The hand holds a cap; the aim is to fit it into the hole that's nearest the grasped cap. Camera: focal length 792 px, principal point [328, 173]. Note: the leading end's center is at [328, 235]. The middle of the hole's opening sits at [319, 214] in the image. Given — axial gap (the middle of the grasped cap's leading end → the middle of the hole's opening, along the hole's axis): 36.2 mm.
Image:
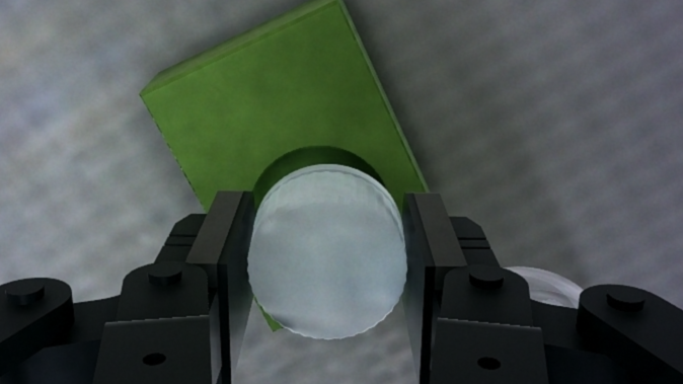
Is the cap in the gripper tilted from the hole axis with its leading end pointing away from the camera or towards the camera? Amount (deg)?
towards, 1°
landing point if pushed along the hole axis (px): [328, 175]
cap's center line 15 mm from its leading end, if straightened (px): [328, 268]
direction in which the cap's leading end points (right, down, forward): [0.03, -0.35, 0.94]
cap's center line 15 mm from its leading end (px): [326, 269]
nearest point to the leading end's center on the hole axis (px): [317, 281]
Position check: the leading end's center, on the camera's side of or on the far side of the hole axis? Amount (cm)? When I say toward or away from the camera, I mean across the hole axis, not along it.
camera's side, 1.05 cm
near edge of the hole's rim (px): [320, 145]
